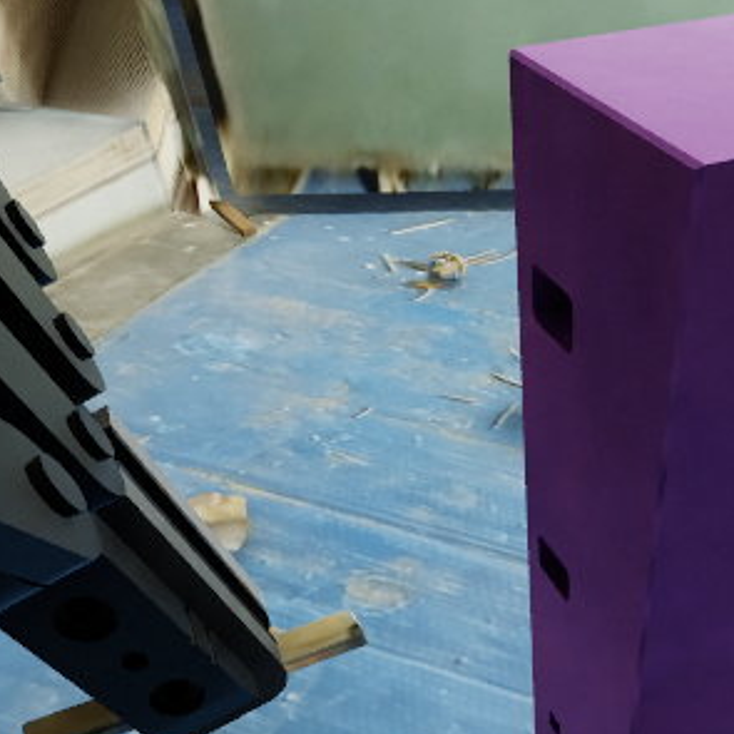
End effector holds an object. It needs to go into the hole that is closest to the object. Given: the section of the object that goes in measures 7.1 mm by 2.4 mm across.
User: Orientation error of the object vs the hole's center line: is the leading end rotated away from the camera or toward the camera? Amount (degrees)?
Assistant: 4 degrees toward
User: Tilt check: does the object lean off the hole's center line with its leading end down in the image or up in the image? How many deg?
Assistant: 1 degree up
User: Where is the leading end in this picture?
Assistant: [362, 625]
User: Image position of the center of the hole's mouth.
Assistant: [553, 568]
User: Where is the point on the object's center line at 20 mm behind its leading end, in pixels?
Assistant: [239, 669]
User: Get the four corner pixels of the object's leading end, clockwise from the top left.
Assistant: [354, 605], [366, 634], [370, 645], [358, 615]
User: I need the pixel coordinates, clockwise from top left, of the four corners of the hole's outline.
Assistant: [538, 531], [569, 573], [568, 605], [538, 564]
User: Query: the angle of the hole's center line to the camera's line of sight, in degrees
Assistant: 70
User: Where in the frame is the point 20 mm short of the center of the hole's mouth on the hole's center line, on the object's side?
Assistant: [441, 605]
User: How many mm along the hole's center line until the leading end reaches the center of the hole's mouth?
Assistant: 33 mm
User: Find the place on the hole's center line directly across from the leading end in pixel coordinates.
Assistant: [366, 630]
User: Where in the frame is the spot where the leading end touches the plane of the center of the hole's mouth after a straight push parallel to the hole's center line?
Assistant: [546, 563]
